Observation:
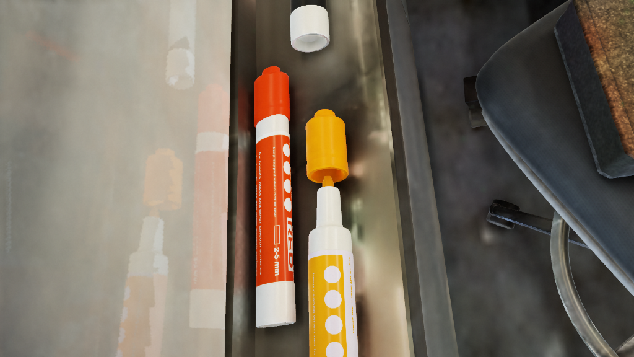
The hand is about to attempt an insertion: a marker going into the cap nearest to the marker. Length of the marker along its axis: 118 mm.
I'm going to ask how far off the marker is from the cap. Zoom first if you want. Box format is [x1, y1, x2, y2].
[270, 120, 390, 240]
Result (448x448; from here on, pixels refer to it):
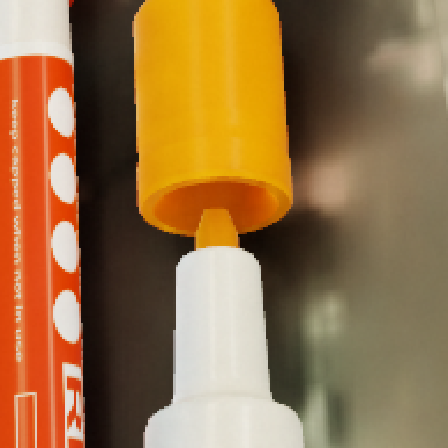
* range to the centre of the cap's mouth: 18.4 cm
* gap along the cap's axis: 2 mm
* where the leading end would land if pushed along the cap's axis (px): (215, 196)
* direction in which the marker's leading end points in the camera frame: [-0.02, -0.90, 0.44]
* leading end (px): (215, 210)
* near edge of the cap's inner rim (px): (214, 183)
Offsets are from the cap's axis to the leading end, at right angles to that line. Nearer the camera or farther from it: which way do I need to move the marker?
Farther from it.
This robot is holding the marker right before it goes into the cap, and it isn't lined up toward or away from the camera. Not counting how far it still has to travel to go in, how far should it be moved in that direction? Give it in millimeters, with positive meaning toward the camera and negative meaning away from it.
-3 mm
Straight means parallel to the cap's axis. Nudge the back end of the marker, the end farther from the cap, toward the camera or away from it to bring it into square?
Away from it
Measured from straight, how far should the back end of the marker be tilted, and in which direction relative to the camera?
3°, away from the camera
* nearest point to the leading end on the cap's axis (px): (216, 222)
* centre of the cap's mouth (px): (215, 207)
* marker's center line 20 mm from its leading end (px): (222, 377)
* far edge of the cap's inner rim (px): (217, 231)
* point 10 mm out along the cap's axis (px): (219, 289)
